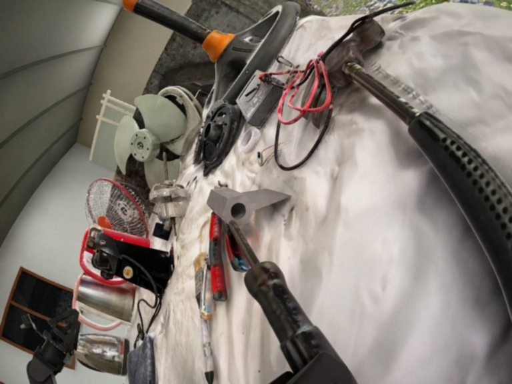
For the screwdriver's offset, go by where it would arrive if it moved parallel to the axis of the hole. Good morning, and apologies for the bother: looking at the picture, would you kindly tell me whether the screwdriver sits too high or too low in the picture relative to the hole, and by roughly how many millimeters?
Too low, by 4.8 mm
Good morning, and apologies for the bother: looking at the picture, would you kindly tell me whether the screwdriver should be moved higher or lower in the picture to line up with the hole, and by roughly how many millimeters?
Higher, by 4.8 mm
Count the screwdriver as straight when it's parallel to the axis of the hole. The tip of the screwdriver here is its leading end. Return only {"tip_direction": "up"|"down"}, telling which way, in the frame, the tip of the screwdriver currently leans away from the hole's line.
{"tip_direction": "up"}
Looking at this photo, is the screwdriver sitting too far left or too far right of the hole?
It's sitting too far left.
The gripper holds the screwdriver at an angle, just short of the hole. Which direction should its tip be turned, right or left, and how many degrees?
Left, 1.6 degrees
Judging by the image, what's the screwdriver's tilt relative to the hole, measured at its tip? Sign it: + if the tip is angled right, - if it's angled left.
1.6°
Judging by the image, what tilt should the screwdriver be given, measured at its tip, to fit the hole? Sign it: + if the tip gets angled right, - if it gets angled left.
-1.6°
